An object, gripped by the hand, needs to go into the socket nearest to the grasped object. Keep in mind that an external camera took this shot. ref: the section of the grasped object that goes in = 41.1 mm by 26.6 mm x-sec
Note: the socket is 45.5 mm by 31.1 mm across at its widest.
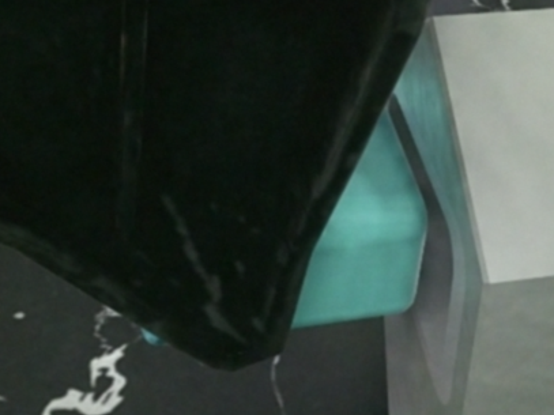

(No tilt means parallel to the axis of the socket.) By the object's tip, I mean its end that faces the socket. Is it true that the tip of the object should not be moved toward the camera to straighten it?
No
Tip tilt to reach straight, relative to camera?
3° toward the camera.
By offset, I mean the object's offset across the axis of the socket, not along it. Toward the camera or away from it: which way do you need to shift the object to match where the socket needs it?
Toward
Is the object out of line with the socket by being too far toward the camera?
No
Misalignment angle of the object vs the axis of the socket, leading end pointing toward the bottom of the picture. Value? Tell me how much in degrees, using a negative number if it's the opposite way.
1
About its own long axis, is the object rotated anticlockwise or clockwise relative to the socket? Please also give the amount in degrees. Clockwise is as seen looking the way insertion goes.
2° clockwise
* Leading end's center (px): (396, 191)
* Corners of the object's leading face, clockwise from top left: (378, 75), (434, 213), (416, 318), (368, 174)
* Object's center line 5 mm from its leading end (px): (369, 193)
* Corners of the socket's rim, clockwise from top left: (389, 79), (456, 246), (439, 384), (384, 207)
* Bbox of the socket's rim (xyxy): [384, 79, 456, 384]
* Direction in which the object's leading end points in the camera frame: [0.97, -0.08, 0.21]
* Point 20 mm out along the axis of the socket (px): (299, 235)
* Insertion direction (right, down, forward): [0.98, -0.10, 0.16]
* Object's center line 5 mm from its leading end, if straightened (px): (369, 193)
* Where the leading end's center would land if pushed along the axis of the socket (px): (404, 190)
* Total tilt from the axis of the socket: 3°
